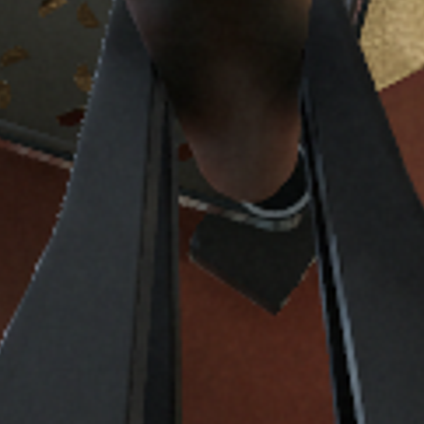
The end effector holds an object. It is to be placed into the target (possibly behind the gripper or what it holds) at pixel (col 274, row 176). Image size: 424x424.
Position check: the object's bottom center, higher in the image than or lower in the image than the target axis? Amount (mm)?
Lower, 2.1 mm
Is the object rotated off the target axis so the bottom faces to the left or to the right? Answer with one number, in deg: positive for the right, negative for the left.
-1
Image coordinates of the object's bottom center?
(249, 166)
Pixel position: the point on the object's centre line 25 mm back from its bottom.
(245, 142)
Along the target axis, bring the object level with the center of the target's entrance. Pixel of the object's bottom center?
(255, 187)
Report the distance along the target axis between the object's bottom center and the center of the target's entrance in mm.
Can't tell exactly when looking along the axis: roughly 20 to 45 mm. A look from the side would help.
